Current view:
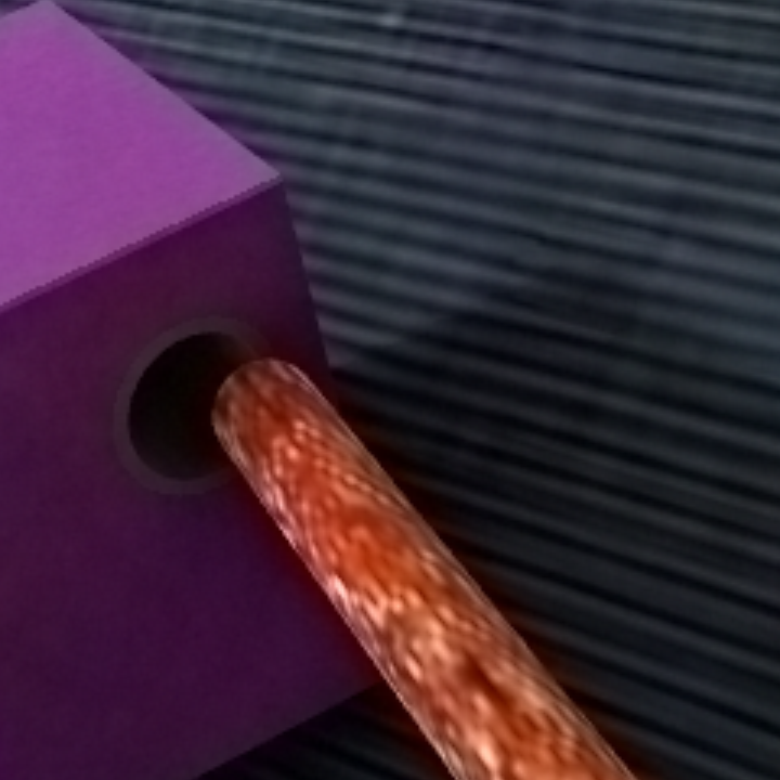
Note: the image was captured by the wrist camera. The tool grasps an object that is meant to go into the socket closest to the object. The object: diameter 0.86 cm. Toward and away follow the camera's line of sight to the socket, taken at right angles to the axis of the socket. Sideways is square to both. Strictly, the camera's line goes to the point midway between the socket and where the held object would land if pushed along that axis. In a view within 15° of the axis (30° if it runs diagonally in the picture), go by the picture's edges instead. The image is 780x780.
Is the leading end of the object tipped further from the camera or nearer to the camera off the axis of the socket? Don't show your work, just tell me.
Further

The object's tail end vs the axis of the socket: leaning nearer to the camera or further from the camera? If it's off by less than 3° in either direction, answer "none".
Nearer

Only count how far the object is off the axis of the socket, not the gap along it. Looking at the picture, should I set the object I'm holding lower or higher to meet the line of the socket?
lower

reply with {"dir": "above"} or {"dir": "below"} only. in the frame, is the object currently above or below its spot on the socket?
{"dir": "above"}

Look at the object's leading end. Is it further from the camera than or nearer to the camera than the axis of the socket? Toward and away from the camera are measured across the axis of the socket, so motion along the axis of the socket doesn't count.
Further

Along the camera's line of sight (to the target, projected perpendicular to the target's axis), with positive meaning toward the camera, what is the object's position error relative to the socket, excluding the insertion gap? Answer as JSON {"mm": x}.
{"mm": -4}

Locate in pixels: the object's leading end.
(264, 410)

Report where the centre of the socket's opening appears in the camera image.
(198, 406)

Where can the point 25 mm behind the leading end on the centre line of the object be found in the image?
(350, 524)

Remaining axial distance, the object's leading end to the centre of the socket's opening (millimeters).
2 mm

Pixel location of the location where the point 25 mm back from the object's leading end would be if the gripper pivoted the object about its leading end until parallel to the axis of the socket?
(426, 554)

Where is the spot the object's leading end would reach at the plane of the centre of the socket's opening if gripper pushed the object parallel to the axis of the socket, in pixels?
(253, 400)

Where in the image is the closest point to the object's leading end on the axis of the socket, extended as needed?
(208, 415)
